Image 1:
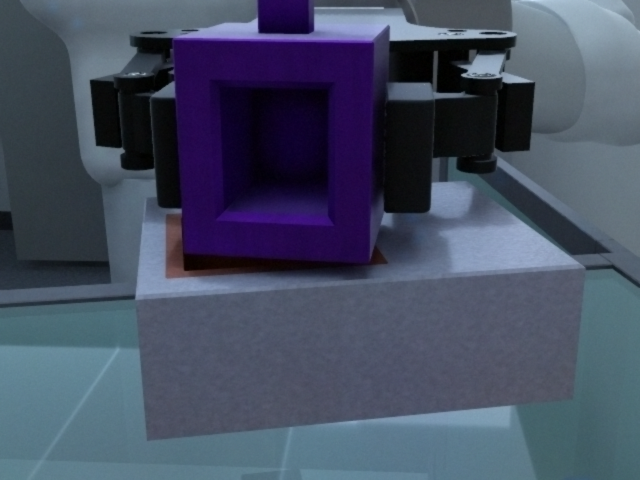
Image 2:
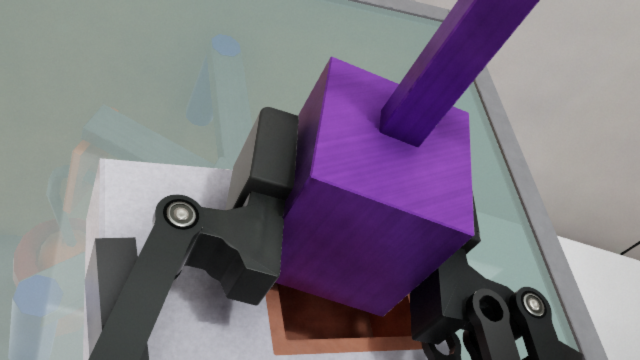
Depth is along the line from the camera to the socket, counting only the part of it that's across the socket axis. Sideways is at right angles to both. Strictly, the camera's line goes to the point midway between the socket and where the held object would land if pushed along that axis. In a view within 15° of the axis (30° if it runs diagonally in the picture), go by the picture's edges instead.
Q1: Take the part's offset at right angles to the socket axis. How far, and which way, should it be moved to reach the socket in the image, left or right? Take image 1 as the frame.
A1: 5 mm left
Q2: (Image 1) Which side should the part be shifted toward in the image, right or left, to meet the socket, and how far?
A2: Left, 5 mm
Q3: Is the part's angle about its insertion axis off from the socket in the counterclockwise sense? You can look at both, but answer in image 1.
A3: No.
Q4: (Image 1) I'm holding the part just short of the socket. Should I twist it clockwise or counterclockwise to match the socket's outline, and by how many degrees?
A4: Counterclockwise, 19 degrees.
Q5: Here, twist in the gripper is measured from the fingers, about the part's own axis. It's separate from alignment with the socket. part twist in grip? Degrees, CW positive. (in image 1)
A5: +5°
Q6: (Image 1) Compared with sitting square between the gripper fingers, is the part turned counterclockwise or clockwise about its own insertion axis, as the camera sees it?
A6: Clockwise
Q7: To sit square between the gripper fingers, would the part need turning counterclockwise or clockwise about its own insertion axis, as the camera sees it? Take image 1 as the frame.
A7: Counterclockwise
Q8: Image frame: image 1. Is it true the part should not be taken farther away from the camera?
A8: No
